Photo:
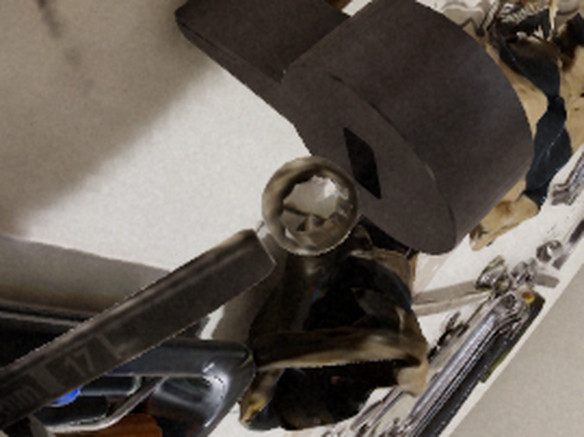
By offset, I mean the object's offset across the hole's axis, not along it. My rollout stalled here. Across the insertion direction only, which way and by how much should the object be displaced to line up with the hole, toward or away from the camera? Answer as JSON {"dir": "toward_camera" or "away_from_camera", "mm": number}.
{"dir": "away_from_camera", "mm": 5.5}
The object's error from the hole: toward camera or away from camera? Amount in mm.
Toward camera, 5.5 mm.
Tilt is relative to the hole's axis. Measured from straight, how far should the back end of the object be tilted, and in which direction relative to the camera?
8.2°, toward the camera
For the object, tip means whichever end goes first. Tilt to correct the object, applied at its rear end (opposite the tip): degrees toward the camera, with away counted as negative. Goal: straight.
8.2°
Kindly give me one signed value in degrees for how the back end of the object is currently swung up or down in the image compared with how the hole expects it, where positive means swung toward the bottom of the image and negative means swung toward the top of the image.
-10.0°
